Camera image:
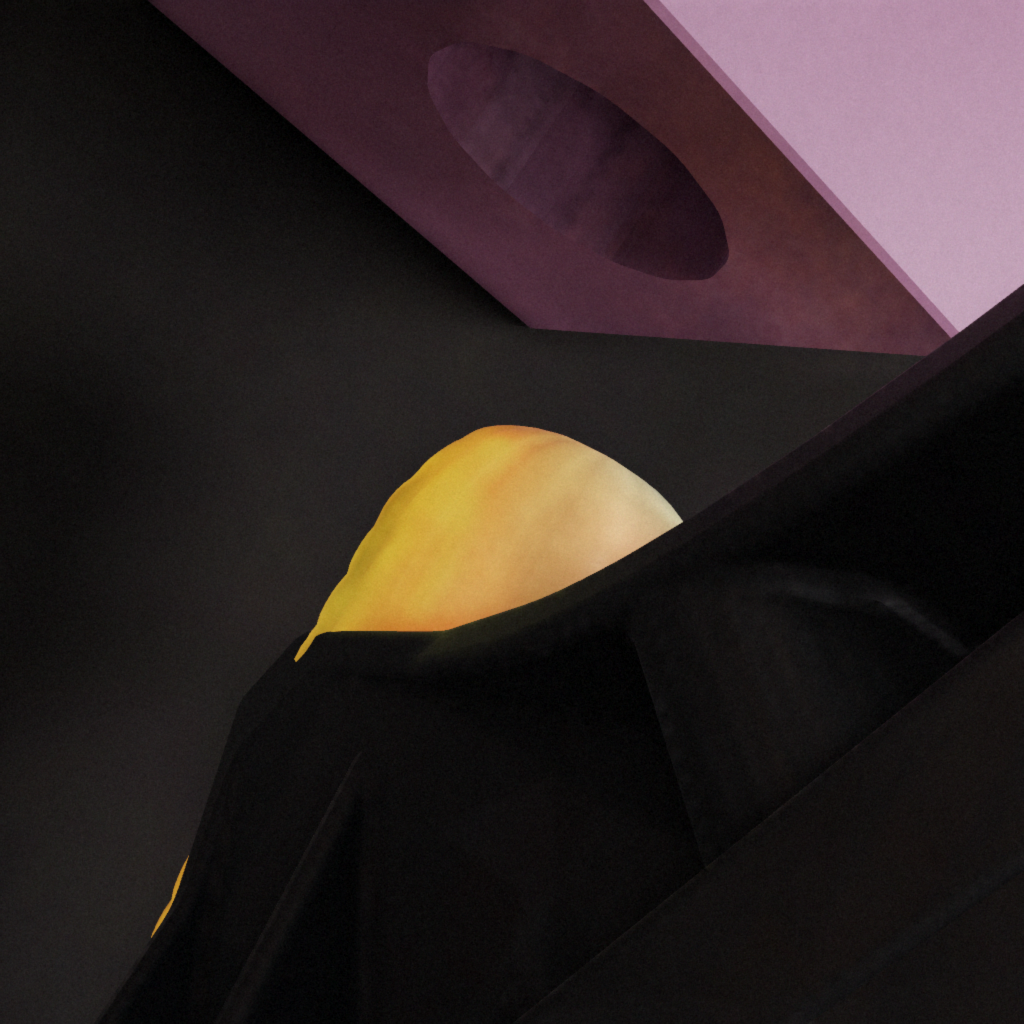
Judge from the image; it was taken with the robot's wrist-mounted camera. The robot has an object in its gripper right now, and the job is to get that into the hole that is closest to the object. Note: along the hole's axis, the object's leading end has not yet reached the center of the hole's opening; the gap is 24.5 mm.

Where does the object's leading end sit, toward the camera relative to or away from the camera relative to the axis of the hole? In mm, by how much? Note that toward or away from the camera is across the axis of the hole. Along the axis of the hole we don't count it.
Toward, 5 mm
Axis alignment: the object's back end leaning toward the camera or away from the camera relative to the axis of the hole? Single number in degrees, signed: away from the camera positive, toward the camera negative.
3
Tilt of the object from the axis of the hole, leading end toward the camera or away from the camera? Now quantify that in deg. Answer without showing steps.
Toward, 3 degrees
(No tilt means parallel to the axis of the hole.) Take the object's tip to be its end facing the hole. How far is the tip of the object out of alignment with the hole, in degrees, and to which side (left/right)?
3 degrees, left
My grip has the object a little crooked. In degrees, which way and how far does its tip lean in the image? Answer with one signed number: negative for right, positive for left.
3°
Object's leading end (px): [608, 457]
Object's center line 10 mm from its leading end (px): [558, 544]
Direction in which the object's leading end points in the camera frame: [0.50, -0.86, 0.07]
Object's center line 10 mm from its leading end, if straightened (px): [554, 541]
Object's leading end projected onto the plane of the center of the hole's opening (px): [737, 259]
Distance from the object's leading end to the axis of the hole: 20 mm
